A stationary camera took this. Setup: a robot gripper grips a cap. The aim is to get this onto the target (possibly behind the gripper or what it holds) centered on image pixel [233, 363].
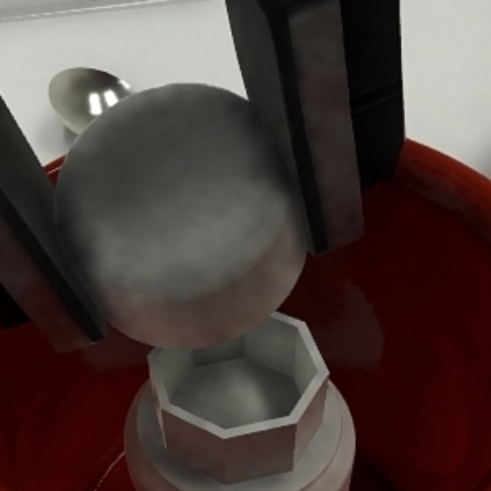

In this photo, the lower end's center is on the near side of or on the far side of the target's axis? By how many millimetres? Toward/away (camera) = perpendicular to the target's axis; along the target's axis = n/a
8.3 mm to the far side
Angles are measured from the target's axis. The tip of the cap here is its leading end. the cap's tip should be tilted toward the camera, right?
yes
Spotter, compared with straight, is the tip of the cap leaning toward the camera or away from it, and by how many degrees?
Away from the camera, 23°
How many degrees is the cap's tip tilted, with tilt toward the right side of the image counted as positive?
8°
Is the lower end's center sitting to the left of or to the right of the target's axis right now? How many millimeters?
5.5 mm left
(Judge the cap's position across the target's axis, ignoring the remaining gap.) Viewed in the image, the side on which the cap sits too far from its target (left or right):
Left
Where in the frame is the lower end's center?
[189, 238]
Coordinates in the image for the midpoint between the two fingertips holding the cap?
[192, 247]
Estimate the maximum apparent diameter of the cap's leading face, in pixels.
236
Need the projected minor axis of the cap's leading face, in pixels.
206
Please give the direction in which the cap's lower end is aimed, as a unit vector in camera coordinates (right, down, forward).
[0.27, 0.30, 0.91]
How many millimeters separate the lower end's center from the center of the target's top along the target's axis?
17.5 mm
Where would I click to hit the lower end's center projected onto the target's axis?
[232, 277]
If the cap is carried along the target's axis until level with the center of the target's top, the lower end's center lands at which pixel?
[195, 324]
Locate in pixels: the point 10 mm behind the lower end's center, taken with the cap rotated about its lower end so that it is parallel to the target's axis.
[184, 178]
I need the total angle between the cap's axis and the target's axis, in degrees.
25
